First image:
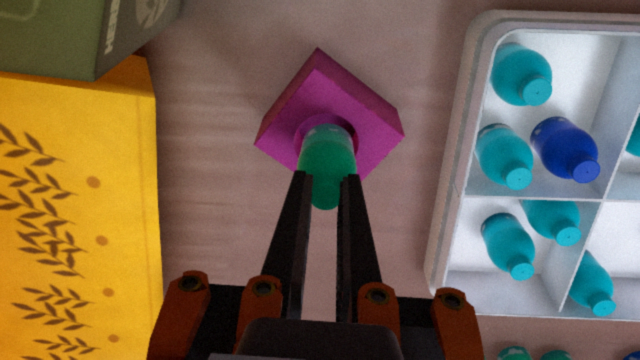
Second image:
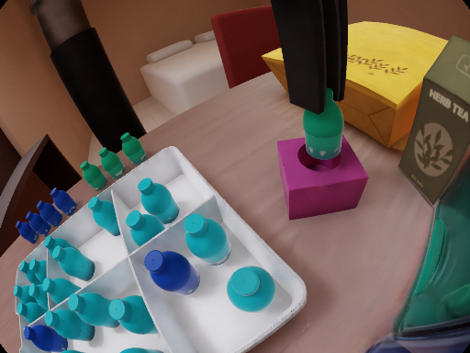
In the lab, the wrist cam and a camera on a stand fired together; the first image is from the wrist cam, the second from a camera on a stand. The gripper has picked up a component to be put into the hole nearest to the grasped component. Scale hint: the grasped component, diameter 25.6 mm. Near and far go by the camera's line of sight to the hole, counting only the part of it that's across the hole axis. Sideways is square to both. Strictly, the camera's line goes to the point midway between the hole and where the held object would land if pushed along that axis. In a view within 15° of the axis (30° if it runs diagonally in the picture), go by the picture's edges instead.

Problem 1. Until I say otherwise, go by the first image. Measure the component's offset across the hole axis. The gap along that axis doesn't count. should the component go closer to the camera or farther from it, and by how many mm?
farther from the camera, 3.1 mm
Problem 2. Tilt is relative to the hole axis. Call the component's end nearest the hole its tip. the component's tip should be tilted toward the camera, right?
no
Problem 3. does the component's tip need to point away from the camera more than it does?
yes
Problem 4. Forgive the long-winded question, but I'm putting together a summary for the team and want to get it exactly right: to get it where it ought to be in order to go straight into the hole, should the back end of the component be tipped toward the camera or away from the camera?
Toward
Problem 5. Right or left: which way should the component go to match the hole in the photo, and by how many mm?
Left, 0.8 mm
